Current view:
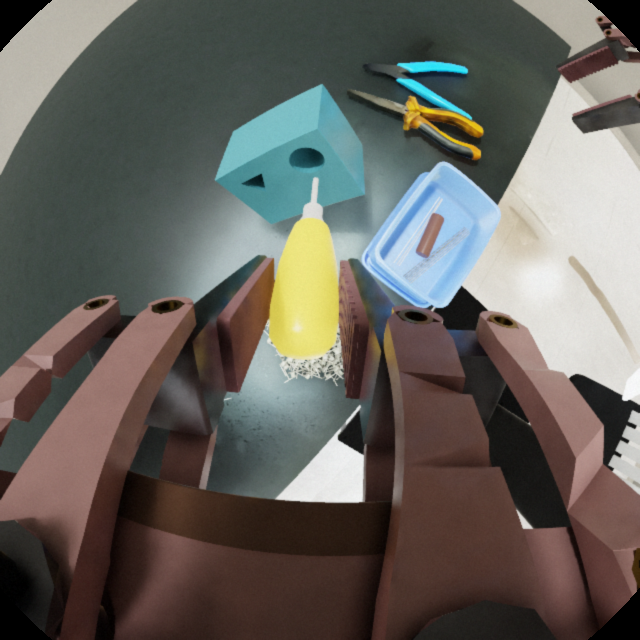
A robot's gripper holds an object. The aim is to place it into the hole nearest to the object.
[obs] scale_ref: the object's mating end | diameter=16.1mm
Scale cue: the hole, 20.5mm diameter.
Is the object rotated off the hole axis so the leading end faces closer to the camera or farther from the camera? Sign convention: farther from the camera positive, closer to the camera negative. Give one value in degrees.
+9
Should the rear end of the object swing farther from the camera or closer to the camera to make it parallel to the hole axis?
Farther
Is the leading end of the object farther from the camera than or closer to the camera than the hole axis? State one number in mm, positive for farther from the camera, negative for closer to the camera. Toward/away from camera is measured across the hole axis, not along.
-3
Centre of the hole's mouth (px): [306, 160]
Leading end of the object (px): [315, 179]
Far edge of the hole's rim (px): [305, 172]
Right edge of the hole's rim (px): [324, 162]
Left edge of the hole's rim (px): [288, 159]
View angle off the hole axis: 42°
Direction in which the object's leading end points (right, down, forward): [0.04, -0.91, 0.42]
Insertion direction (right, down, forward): [0.05, -0.96, 0.28]
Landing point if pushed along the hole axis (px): [317, 158]
